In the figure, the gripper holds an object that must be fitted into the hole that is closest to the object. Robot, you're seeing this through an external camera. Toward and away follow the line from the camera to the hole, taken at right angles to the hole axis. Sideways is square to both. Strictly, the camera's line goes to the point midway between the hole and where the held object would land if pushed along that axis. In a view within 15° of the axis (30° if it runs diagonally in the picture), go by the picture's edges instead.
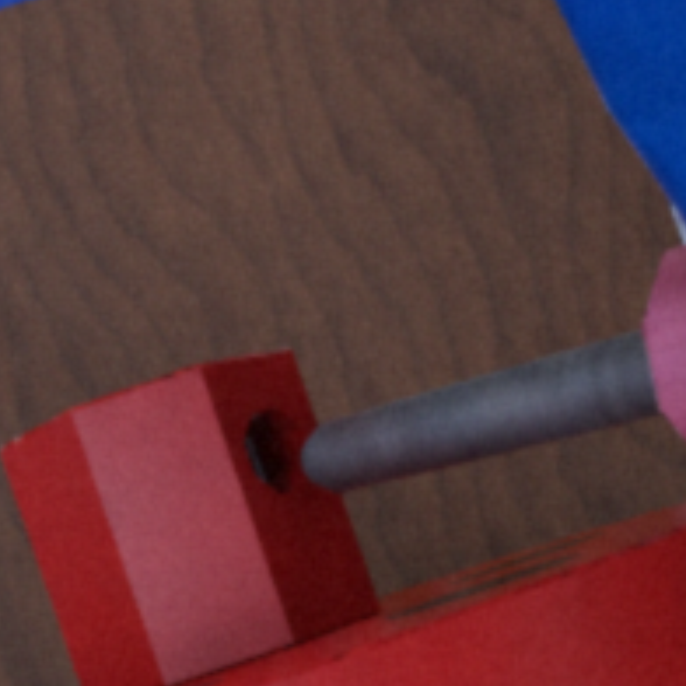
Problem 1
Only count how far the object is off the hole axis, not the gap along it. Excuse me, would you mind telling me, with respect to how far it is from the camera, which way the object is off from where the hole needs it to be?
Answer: Too far from the camera
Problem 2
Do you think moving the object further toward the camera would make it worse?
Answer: No
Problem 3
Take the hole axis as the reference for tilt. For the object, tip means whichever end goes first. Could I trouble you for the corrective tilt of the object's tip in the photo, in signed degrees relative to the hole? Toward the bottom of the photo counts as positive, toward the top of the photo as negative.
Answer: +6°
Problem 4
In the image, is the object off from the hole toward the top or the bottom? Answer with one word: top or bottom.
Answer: bottom
